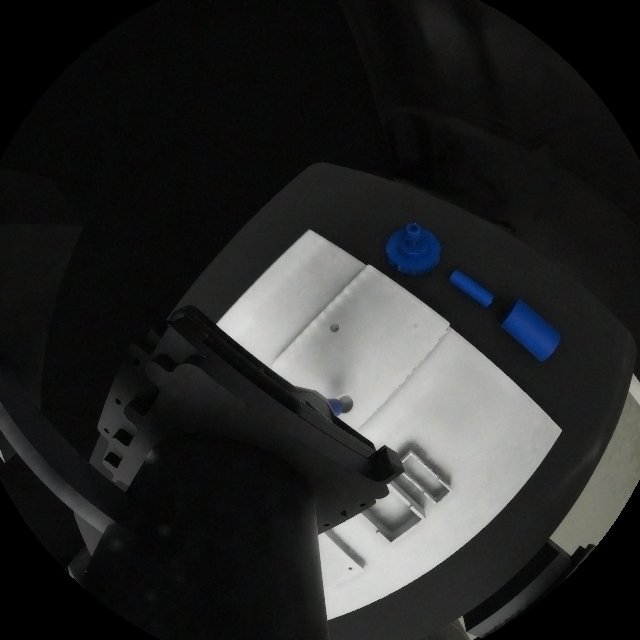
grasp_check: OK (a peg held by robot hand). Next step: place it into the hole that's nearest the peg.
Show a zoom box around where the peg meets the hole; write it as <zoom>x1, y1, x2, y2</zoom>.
<zoom>280, 370, 380, 470</zoom>
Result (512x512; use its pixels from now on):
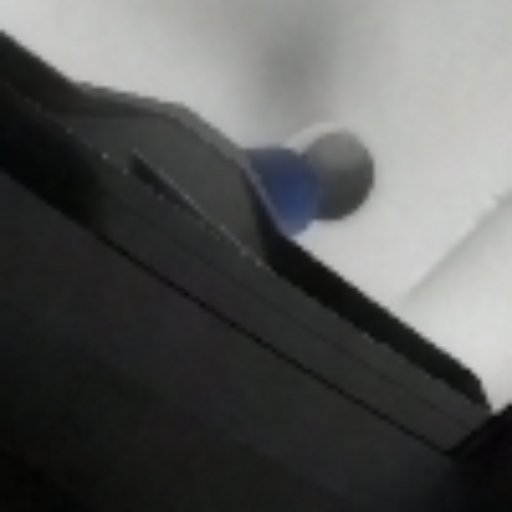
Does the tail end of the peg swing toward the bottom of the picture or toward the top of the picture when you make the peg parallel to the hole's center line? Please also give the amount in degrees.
Can't tell exactly from this view: probably between 45.0° up and 12.0° down. I'd look again from closer, or from another side.
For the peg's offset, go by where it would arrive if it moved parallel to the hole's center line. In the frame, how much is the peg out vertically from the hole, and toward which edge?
4.0 mm, toward the bottom edge
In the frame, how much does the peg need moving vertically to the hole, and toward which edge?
4.0 mm, toward the top edge
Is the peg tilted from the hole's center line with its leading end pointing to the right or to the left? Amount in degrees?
Hard to tell from this view: probably between 36.0° left and 20.0° right. I'd look again from closer, or from another side.
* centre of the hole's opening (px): (325, 172)
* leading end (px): (275, 193)
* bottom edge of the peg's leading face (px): (277, 241)
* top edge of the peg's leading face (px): (272, 145)
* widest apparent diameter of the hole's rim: 97 px
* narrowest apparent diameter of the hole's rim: 93 px
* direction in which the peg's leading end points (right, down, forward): [0.44, 0.26, 0.86]
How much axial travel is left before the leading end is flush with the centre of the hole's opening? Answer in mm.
Hard to tell when looking along the axis: probably 11 to 34 mm. A side view would settle it.
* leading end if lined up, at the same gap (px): (297, 168)
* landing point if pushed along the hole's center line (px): (305, 196)
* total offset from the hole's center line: 5.5 mm
